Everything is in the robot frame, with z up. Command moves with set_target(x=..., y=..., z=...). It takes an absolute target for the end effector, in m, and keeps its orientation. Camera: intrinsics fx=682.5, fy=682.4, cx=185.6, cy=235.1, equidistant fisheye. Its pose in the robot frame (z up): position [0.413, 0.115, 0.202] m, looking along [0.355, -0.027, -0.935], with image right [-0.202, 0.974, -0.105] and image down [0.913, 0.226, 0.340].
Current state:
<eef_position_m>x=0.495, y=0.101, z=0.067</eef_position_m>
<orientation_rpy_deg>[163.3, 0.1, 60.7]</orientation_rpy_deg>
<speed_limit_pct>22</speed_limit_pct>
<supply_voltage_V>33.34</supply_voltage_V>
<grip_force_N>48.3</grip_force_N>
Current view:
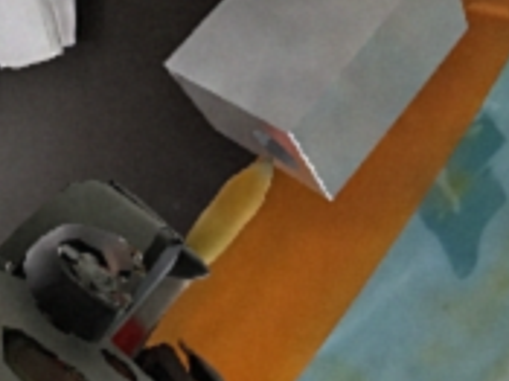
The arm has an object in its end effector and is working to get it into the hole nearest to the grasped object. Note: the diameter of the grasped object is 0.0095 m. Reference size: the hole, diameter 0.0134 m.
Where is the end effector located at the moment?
x=0.495, y=0.101, z=0.067
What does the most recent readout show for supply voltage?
33.34 V
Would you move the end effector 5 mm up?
set_target(x=0.495, y=0.101, z=0.072)
